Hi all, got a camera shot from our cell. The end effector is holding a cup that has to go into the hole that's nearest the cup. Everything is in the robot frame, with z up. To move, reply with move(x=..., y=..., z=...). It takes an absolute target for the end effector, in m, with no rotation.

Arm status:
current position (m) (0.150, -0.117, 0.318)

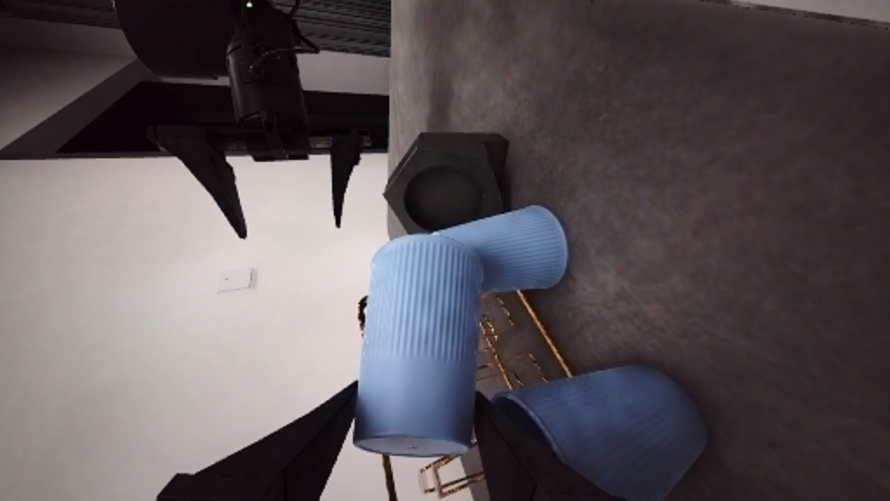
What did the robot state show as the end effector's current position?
(0.150, -0.117, 0.318)
